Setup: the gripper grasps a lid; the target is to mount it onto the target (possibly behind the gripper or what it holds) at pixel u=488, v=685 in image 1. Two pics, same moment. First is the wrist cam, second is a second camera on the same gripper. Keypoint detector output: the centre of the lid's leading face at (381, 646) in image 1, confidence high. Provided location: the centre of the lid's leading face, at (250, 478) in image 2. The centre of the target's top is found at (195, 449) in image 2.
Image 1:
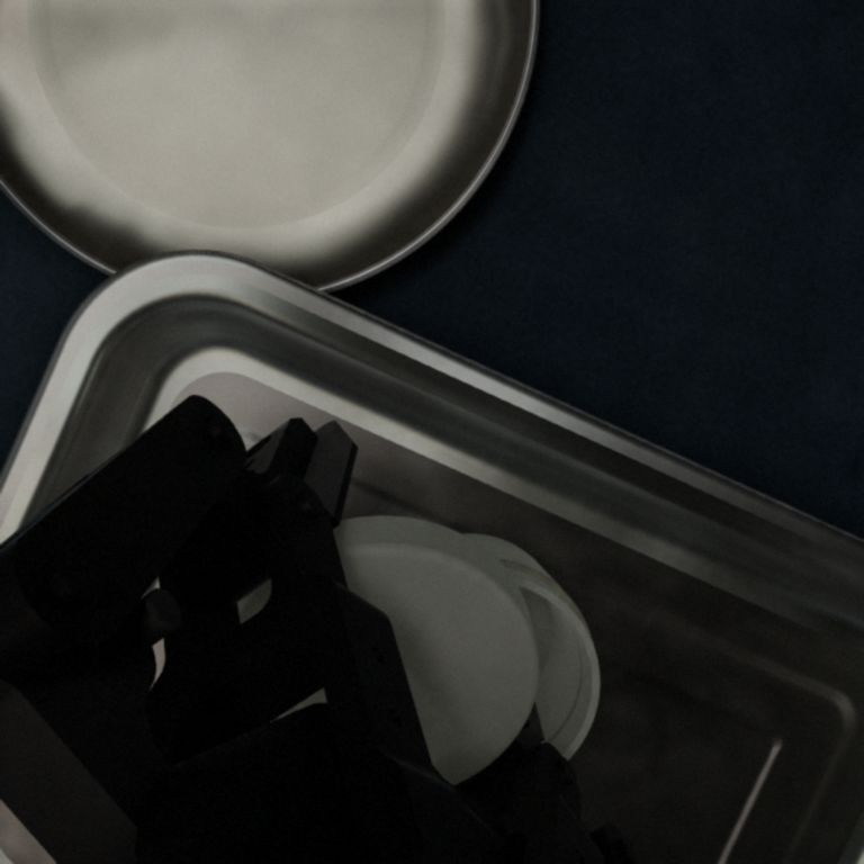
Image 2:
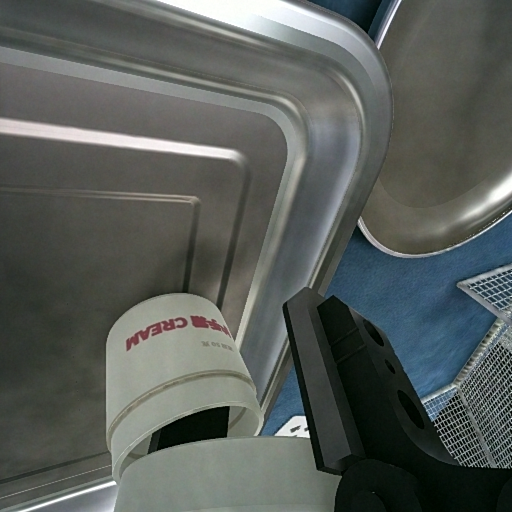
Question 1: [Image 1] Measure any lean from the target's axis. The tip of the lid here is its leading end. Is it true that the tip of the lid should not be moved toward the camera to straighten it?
Yes

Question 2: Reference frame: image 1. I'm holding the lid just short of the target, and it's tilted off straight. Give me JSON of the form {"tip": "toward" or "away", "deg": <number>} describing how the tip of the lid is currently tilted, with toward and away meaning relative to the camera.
{"tip": "toward", "deg": 20}

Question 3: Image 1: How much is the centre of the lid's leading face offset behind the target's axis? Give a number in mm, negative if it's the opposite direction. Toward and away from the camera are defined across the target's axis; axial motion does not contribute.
-17.5
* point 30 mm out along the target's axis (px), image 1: (507, 745)
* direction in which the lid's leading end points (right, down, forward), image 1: [-0.06, -0.41, 0.91]
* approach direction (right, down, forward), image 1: [-0.05, -0.07, 1.00]
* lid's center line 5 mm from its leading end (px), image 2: (250, 507)
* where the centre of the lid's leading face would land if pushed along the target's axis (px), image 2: (222, 397)
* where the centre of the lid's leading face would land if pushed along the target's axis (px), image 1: (382, 617)
